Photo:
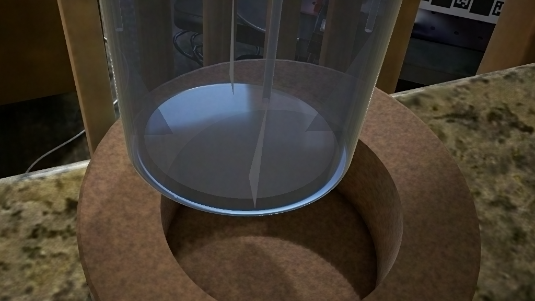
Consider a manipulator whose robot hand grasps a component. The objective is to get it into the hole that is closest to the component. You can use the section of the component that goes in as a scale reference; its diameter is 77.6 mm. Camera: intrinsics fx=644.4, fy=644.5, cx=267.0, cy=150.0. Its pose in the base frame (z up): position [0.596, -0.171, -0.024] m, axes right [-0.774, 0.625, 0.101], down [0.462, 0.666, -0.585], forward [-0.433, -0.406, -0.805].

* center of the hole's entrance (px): (283, 203)
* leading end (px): (239, 141)
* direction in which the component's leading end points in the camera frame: [-0.08, 0.78, 0.62]
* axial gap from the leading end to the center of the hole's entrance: 15.6 mm
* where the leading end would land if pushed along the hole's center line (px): (236, 168)
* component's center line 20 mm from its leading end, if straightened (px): (244, 101)
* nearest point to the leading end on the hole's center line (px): (289, 177)
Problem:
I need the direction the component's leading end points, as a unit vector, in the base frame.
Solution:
[0.16, 0.22, -0.96]
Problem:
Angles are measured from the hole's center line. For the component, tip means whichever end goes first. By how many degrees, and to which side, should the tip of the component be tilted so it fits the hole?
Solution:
3° to the left
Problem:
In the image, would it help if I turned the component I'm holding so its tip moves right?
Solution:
No
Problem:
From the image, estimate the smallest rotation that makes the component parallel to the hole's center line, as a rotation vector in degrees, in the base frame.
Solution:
[-13, 9, 0]
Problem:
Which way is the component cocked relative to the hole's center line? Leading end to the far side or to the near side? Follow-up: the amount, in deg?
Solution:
15° to the near side
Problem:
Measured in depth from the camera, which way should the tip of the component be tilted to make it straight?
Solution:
Away from the camera
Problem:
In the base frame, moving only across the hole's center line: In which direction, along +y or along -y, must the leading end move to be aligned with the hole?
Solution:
+y
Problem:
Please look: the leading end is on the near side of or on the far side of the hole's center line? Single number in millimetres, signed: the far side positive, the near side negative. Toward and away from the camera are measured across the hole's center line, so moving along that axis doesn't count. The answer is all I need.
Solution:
10.7
